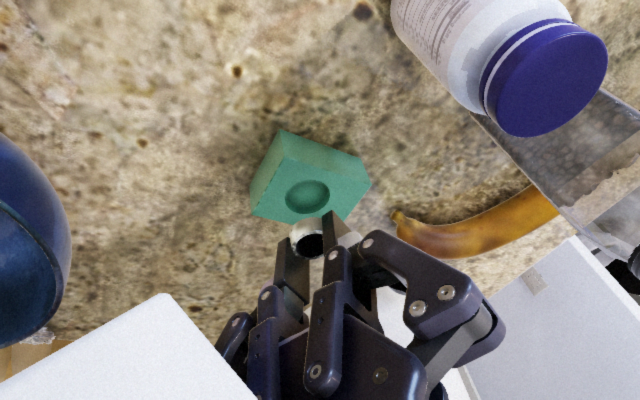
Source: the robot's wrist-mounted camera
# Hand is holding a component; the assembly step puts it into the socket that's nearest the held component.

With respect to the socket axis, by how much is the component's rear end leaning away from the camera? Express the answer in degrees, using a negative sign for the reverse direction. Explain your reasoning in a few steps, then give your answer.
If it were straight, the component would be seen about 48° from end-on
It's seen about 47° from end-on
Its rear end leans 48 - 47 = 1° toward the camera, so its leading end points away from the camera
Final answer: -1

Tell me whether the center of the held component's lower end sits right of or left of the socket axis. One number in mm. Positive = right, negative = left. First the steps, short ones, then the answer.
Leading end at (310, 231), socket at (307, 197)
Gap along the axis ≈ 36.7 mm
Pushed straight in, it lands at (301, 190)
Its miss has a component of 4.7 px left
Scale that way ≈ 1.54 px/mm
Offset = 4.7 / 1.54 = 3.1 mm
Final answer: -3.1

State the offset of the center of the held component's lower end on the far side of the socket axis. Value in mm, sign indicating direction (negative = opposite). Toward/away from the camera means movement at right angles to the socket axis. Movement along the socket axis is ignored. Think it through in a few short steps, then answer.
Leading end at (310, 231), socket at (307, 197)
Gap along the axis ≈ 36.7 mm
Pushed straight in, it lands at (301, 190)
Its miss has a component of 8.9 px toward the camera
Scale that way ≈ 1.14 px/mm
Offset = 8.9 / 1.14 = 7.8 mm
Final answer: -7.8
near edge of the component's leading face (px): (306, 217)
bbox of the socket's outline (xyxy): [285, 179, 330, 214]
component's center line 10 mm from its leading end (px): (313, 244)
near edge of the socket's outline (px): (303, 180)
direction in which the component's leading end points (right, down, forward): [-0.17, -0.66, 0.73]
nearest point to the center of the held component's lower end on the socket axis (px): (317, 239)
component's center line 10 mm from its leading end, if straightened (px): (313, 245)
